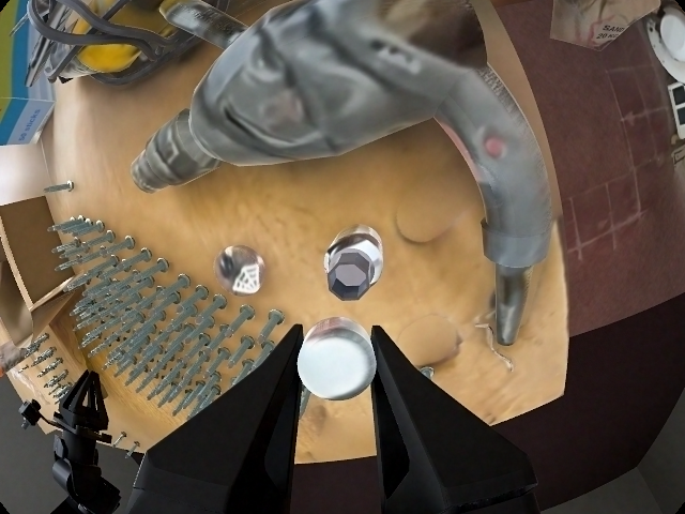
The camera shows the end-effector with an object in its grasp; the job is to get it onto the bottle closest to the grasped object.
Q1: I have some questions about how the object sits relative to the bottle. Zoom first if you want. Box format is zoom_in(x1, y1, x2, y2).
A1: zoom_in(240, 270, 440, 470)
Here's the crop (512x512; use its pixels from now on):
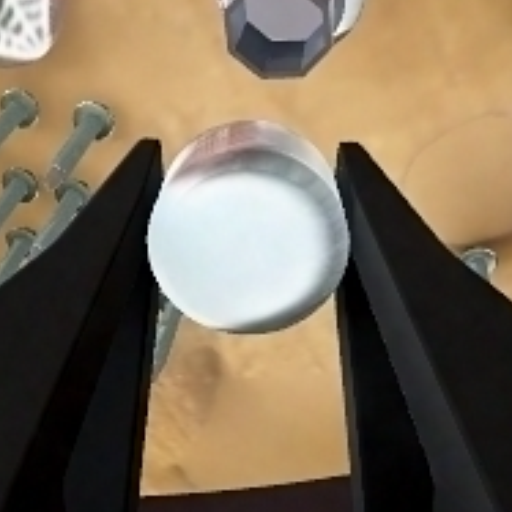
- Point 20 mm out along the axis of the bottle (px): [264, 74]
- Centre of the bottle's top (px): [277, 30]
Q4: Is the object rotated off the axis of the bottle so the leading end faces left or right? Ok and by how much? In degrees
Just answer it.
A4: Left, 3°
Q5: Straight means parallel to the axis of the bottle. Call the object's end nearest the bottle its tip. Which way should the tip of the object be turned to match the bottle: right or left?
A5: Right
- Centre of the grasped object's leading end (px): [249, 205]
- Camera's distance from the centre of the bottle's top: 14.2 cm
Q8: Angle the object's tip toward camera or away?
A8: toward
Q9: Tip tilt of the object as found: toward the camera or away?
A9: As found, the tip is tilted 20° away from the camera.
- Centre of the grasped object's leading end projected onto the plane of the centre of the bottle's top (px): [277, 95]
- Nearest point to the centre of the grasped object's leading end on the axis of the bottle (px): [248, 126]
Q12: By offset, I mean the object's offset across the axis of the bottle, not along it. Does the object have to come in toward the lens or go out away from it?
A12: in
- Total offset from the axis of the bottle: 14 mm
